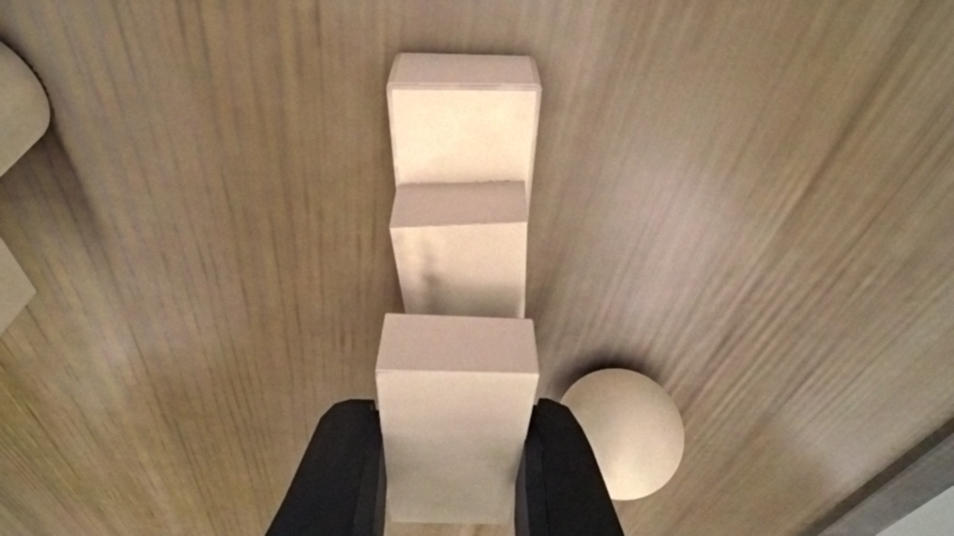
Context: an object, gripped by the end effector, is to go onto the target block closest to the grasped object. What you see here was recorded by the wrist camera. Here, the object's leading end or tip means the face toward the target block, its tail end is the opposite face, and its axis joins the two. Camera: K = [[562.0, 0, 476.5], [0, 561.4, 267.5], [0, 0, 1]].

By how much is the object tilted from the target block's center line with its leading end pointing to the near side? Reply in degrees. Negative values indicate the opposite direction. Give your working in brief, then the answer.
Leading end at [454, 405]
10 mm back along its center line: [453, 443]
If it were straight, that would be at [454, 444]
The difference has a component of 0.9 px to the near side
At about 2.29 px/mm, that's 0.9 / 2.29 = 0.4 mm
Its tail end leans asin(0.4 / 10) = 2° that way, so its leading end points to the far side
So: -2
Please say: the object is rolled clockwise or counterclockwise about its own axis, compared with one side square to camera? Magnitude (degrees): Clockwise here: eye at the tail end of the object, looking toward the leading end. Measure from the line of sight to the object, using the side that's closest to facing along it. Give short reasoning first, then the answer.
Across its leading end, its midline runs from [391, 403] to [517, 406]
Square to the camera, that would run from [391, 404] to [517, 405]
So it's rolled about 1° clockwise
So: Clockwise, 1 deg
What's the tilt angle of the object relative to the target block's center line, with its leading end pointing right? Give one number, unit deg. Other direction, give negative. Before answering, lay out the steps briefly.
Leading end at [454, 405]
10 mm back along its center line: [453, 443]
If it were straight, that would be at [454, 444]
The difference has a component of 0.5 px left
At about 4.51 px/mm, that's 0.5 / 4.51 = 0.1 mm
Its tail end leans asin(0.1 / 10) = 1° that way, so its leading end points right
So: 1
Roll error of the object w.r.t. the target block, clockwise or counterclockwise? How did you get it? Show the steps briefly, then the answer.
Across its leading end, its midline runs from [391, 403] to [517, 406]
Matched to the target block, that would run from [391, 407] to [517, 403]
So it's rolled about 6° clockwise
So: Clockwise
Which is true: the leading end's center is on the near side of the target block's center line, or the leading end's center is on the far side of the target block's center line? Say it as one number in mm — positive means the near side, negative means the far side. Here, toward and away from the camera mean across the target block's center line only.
-13.3
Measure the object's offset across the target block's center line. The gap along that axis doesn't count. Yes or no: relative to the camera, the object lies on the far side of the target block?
Yes
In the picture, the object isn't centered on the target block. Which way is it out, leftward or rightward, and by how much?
Leftward, 2.7 mm
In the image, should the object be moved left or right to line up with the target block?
Right
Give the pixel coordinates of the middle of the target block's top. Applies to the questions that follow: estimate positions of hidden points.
[465, 323]
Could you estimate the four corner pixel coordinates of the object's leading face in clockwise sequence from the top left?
[384, 312], [533, 316], [505, 472], [396, 471]
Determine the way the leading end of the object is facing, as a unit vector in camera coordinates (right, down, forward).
[-0.01, -0.66, 0.75]
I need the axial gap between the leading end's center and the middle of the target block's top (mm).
13.9 mm
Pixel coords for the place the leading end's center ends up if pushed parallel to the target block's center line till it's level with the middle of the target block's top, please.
[454, 357]
